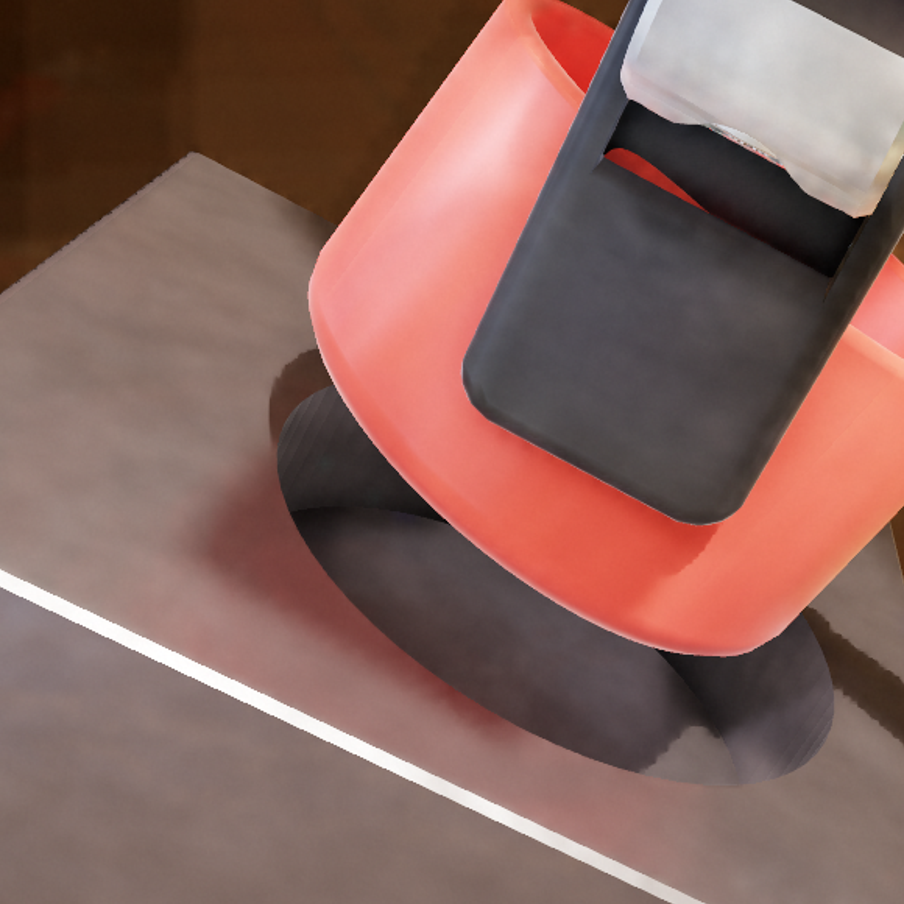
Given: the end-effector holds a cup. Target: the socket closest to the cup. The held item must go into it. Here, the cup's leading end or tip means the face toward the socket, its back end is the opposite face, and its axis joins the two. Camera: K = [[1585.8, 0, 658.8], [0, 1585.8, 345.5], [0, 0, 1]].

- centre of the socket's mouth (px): [568, 557]
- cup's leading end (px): [539, 455]
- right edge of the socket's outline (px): [834, 713]
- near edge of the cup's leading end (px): [473, 559]
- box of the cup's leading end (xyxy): [300, 270, 756, 667]
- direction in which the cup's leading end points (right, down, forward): [-0.62, 0.74, 0.26]
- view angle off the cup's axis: 68.9°
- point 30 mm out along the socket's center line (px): [728, 290]
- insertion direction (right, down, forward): [-0.48, 0.82, 0.32]
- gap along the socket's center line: 0.9 cm
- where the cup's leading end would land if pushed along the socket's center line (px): [493, 536]
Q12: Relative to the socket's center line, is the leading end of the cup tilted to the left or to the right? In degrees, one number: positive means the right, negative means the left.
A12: -9.4
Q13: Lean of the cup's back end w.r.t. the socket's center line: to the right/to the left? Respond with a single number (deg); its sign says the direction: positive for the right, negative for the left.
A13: 9.4
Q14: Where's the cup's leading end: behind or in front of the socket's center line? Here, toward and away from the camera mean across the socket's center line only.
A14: in front
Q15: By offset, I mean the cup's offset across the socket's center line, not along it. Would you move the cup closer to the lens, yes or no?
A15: No
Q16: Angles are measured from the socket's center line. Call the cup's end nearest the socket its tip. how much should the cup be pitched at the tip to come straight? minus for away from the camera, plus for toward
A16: -2.9°
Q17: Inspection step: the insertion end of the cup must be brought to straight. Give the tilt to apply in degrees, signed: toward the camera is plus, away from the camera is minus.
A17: -2.9°
